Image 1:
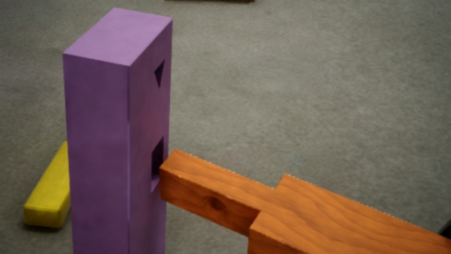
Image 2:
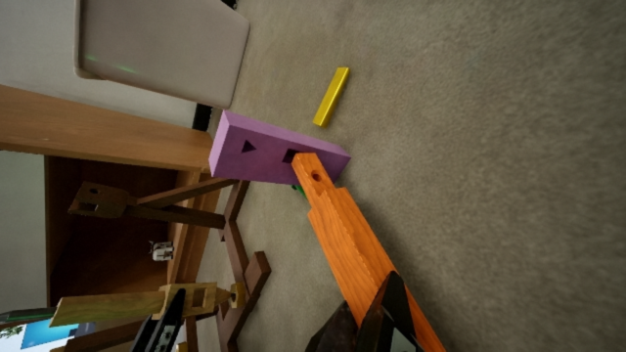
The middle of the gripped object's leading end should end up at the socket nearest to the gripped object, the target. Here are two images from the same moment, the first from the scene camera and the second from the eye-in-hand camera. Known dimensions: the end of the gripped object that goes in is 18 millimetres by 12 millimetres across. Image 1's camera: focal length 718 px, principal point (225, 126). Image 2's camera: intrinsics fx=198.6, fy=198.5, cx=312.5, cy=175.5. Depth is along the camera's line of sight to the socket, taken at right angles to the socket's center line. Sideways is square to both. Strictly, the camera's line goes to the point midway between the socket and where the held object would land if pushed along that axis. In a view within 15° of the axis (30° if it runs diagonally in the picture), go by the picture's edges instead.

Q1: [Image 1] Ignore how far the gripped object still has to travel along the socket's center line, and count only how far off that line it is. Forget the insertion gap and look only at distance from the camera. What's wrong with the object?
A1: Too far from the camera.
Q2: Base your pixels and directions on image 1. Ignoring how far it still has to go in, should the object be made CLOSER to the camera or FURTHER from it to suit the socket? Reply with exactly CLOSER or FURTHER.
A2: CLOSER
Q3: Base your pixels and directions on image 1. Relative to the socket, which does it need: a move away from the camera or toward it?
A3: toward
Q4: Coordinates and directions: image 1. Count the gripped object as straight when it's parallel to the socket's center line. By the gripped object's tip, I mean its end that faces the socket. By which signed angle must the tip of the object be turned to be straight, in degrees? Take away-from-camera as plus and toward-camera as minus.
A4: -7°
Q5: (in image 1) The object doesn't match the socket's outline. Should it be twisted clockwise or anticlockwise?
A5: clockwise
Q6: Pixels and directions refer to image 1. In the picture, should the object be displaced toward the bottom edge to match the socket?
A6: No
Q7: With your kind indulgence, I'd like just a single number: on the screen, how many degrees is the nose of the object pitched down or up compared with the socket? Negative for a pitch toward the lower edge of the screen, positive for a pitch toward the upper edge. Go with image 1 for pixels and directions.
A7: +10°
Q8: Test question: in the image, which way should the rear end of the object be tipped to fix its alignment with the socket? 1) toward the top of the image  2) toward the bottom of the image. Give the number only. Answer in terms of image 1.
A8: 1
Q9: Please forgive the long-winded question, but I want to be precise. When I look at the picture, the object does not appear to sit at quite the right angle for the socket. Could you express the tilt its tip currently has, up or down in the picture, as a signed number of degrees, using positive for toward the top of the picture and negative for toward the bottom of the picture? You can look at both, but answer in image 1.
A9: +10°
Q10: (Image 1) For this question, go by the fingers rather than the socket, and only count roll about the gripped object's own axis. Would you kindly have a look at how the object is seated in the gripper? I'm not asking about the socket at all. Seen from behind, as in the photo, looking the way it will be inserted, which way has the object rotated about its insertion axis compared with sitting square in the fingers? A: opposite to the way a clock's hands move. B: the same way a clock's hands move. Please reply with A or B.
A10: A
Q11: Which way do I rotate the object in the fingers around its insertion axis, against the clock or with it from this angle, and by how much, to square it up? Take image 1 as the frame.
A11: With the clock, 8°
